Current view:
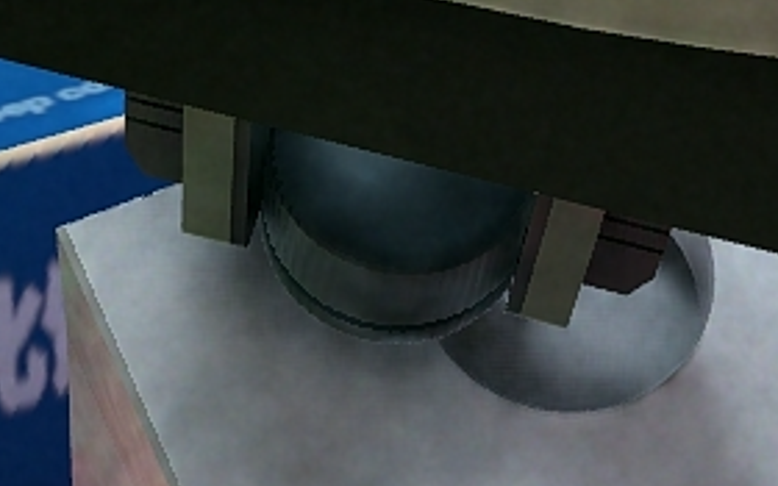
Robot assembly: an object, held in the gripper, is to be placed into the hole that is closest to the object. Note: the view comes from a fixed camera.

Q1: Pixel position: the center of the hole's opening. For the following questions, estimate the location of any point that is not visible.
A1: [566, 271]
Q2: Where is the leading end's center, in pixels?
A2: [395, 224]
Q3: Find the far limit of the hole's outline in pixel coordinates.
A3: [591, 137]
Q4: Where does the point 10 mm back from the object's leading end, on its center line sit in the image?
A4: [402, 181]
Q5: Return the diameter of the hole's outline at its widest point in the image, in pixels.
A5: 301 px
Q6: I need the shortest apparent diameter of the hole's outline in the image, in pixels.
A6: 275 px
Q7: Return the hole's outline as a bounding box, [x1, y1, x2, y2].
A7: [415, 135, 715, 412]
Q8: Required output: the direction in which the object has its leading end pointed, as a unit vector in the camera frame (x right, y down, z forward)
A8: [-0.12, 0.43, 0.89]
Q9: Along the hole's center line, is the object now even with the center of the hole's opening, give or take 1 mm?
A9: no
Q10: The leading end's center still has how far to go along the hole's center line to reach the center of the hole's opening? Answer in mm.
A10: 4.4 mm
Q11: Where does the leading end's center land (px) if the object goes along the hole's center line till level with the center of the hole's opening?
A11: [392, 241]
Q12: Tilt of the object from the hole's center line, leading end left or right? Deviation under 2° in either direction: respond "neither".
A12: neither
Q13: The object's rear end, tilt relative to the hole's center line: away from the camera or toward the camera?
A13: away
